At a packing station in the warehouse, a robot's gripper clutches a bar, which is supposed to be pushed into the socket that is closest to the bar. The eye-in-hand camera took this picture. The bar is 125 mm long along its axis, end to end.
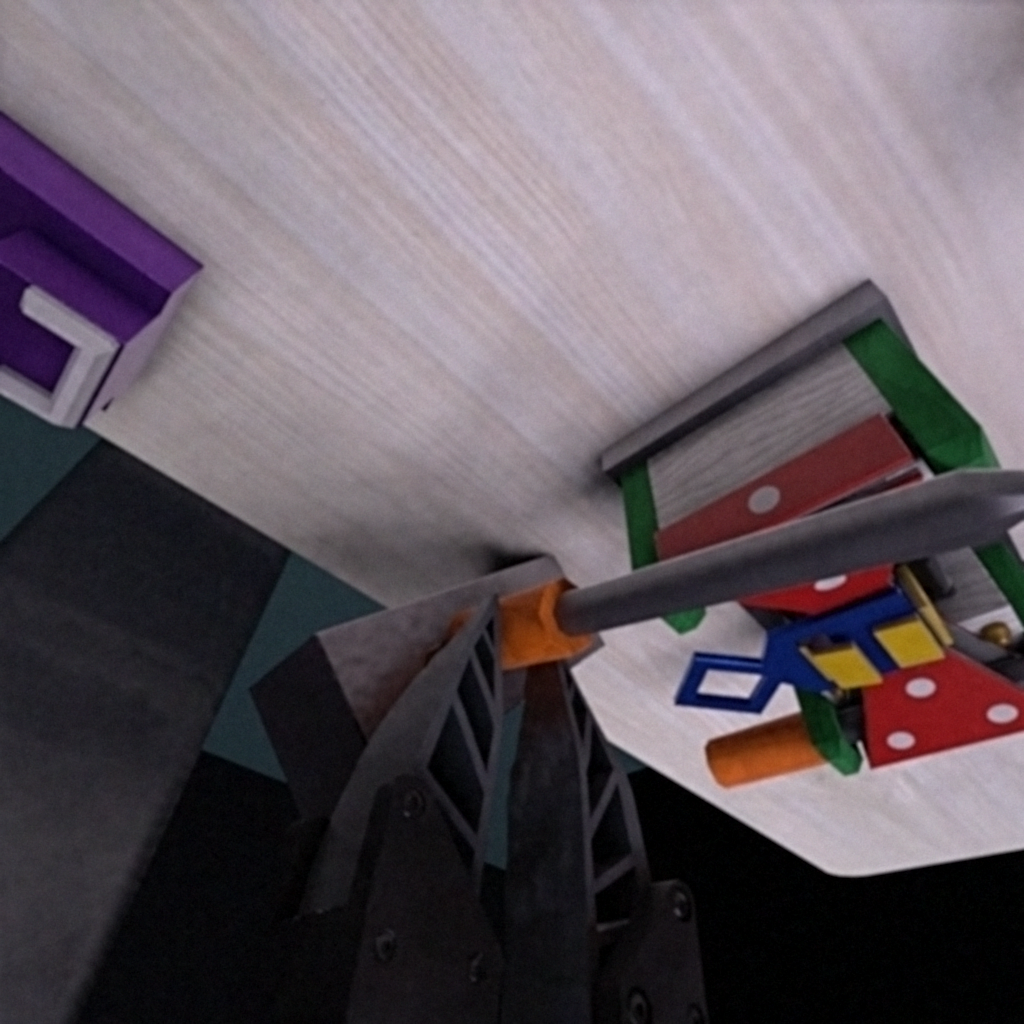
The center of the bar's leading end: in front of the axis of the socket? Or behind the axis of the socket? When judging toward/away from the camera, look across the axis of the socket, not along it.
behind
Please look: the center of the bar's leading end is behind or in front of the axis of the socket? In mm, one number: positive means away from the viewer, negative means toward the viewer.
9.1
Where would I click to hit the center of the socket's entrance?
(451, 675)
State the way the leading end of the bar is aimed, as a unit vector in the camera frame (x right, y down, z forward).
[-0.63, 0.31, 0.71]
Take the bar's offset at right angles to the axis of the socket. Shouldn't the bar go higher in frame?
No
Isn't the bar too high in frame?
Yes
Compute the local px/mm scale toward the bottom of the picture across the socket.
3.8
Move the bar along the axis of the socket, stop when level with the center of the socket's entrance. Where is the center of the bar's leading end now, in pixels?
(462, 647)
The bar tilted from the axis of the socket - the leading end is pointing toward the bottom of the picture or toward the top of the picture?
up
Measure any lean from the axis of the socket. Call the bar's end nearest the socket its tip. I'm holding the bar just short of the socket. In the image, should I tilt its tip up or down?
Down
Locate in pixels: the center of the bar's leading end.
(471, 641)
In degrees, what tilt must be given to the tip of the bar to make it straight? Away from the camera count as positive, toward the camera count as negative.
-12°
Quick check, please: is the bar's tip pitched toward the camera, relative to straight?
No
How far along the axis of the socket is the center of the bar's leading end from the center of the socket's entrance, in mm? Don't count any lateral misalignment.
3.9 mm
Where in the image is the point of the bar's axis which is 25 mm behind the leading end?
(530, 625)
